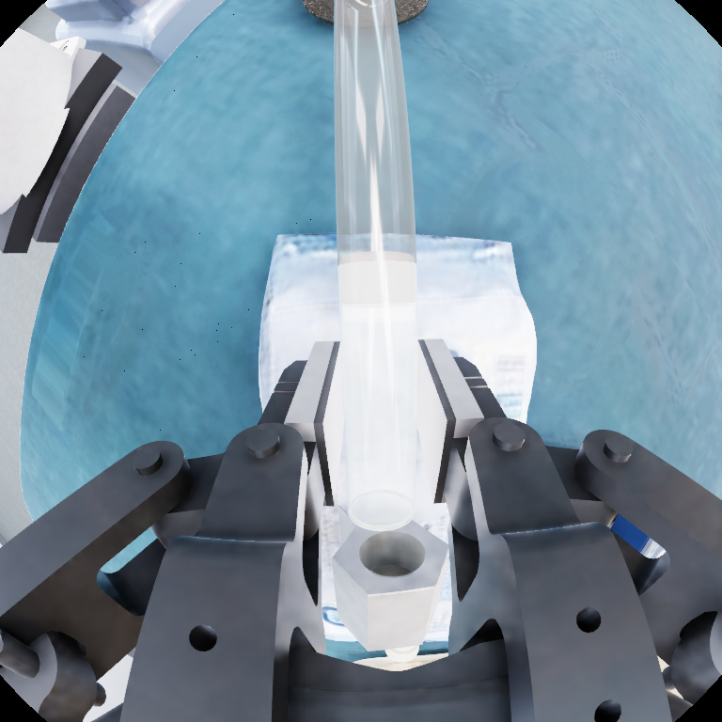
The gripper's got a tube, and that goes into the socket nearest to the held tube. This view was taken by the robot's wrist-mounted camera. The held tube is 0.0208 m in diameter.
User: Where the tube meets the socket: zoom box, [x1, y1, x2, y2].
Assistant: [170, 260, 590, 680]
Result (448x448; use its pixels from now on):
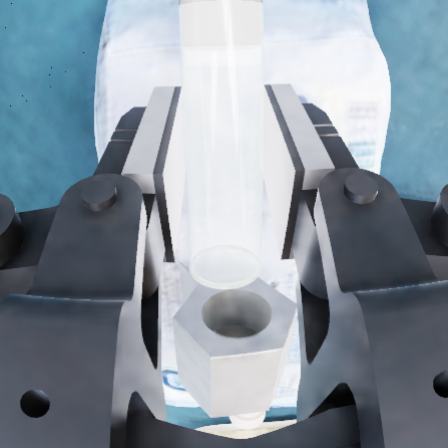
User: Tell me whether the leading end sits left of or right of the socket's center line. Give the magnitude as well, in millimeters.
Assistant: 4.0 mm left
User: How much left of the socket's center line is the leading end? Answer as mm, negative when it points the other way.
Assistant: 4.0
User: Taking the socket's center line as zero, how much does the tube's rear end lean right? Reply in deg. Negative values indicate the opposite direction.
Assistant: -1
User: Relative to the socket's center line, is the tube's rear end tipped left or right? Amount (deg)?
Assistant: 1° left
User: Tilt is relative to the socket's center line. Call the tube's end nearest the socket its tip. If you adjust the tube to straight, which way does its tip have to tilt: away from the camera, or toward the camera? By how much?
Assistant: Away from the camera, 2 degrees
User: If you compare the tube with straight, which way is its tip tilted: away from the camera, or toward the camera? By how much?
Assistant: Toward the camera, 2 degrees
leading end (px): x=225, y=267
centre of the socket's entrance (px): x=236, y=312
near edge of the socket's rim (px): x=236, y=338
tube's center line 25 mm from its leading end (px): x=224, y=190
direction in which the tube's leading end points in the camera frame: [0.03, 0.98, 0.19]
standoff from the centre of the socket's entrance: 20.1 mm
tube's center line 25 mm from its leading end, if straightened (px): x=226, y=191
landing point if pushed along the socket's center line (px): x=224, y=314
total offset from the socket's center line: 4.1 mm
